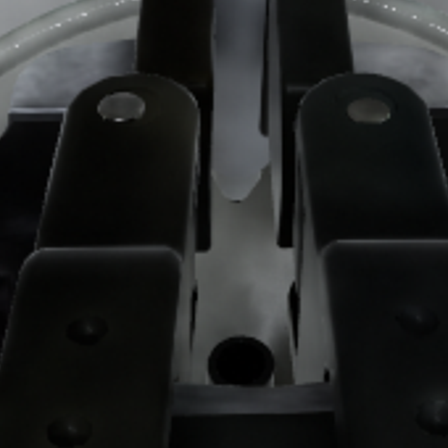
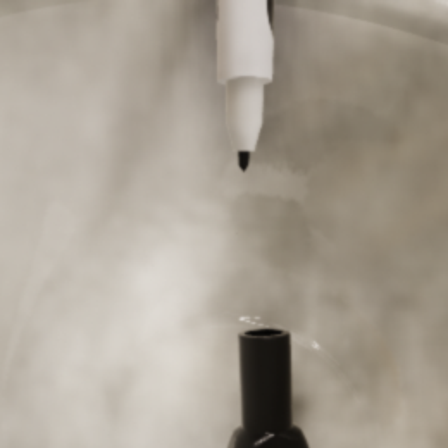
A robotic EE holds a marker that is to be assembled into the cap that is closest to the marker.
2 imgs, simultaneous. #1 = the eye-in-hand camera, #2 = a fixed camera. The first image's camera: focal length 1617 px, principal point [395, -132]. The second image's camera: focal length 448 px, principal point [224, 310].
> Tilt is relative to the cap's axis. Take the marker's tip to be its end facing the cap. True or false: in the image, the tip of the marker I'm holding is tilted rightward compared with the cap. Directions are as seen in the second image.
False

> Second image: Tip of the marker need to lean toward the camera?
Yes

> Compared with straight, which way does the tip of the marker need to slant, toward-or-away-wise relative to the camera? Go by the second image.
Toward the camera

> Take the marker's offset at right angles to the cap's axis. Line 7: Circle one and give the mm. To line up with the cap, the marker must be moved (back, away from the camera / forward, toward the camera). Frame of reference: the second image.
Forward, toward the camera, 4.5 mm

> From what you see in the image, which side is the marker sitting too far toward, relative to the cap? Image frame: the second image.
The left

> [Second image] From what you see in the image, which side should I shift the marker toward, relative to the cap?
The right

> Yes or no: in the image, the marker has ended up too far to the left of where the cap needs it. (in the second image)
Yes
